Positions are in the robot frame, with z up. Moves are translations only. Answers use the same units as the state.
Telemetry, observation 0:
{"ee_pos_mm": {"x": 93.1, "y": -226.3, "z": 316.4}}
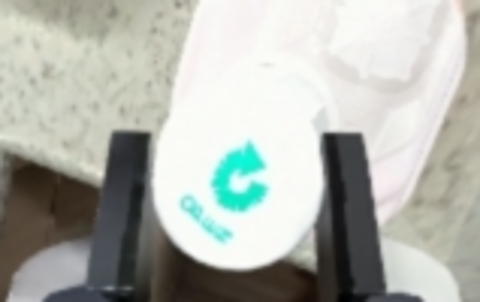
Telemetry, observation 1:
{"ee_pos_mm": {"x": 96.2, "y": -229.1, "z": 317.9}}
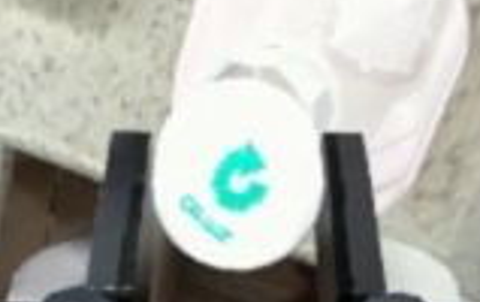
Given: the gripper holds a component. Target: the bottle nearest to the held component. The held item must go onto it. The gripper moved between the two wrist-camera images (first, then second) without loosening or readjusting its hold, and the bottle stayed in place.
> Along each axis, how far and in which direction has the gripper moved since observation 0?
{"x": 3.1, "y": -2.8, "z": 1.5}
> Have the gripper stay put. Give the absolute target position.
{"x": 96.2, "y": -229.1, "z": 317.9}
